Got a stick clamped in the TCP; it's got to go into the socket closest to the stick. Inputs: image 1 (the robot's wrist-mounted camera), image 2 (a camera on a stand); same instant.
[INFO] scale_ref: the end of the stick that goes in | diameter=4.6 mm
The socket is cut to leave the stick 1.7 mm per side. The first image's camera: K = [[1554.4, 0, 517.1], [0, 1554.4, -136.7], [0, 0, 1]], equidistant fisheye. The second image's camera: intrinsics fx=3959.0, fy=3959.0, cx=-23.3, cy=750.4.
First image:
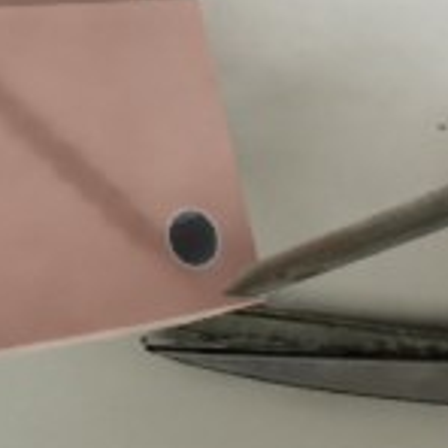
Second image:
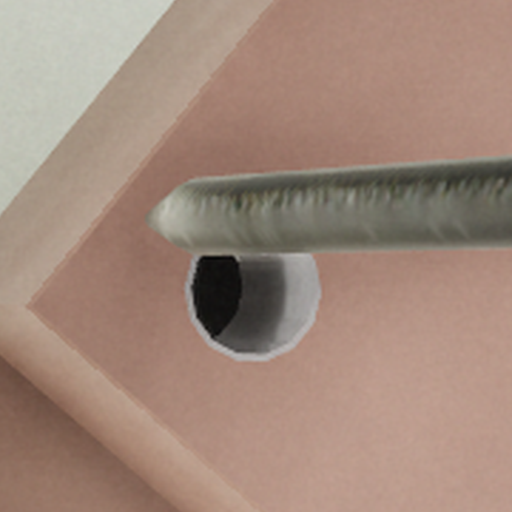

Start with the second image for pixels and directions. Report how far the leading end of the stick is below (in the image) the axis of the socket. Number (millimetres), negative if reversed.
-4.1

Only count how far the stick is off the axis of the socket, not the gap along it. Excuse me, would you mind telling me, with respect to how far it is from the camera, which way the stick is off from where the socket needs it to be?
Too near the camera

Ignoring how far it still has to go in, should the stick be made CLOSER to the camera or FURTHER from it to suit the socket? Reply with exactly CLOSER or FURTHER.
FURTHER

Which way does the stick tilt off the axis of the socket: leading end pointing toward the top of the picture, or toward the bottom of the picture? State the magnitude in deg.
down, 1 degree

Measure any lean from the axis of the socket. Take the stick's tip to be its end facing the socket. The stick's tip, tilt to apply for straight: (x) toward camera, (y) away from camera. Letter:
y

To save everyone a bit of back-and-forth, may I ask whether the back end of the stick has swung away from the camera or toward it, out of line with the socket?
Away

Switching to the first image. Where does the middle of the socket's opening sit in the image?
(193, 238)

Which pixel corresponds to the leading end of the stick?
(224, 292)

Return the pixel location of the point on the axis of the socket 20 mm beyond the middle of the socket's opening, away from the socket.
(269, 209)

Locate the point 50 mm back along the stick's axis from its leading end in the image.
(430, 212)

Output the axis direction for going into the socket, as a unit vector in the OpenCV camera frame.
[-0.66, 0.37, 0.66]

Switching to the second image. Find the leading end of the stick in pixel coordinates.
(152, 219)

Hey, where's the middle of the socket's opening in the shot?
(253, 290)

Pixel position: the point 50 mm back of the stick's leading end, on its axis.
(496, 203)

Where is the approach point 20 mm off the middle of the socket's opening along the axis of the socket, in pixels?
(362, 298)

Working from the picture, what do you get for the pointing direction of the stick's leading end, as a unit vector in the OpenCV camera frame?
[-0.30, -0.11, 0.95]

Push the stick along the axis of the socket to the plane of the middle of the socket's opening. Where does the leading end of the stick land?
(140, 218)

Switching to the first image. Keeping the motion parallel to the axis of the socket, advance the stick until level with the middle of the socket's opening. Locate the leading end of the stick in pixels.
(215, 295)
